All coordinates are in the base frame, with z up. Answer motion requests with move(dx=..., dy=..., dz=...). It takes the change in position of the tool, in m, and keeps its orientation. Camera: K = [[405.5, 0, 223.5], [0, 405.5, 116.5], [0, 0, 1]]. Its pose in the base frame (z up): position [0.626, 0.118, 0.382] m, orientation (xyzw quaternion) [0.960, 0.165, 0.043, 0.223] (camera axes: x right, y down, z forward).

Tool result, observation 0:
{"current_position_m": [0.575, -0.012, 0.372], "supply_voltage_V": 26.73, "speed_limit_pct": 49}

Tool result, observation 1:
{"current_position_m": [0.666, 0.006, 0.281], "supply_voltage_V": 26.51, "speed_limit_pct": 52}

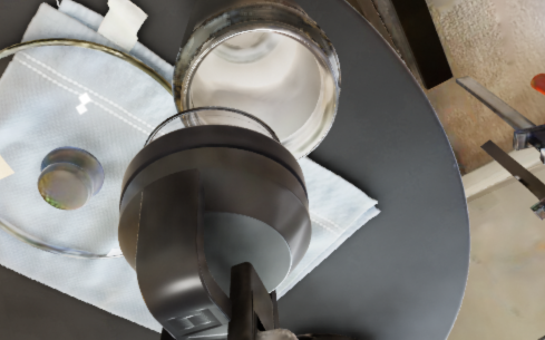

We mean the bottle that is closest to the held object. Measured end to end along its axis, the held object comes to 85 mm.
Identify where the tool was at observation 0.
[0.575, -0.012, 0.372]

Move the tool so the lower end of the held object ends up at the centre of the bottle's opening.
move(dx=0.012, dy=0.033, dz=-0.008)

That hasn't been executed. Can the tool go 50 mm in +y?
move(dx=0.000, dy=0.050, dz=0.000)
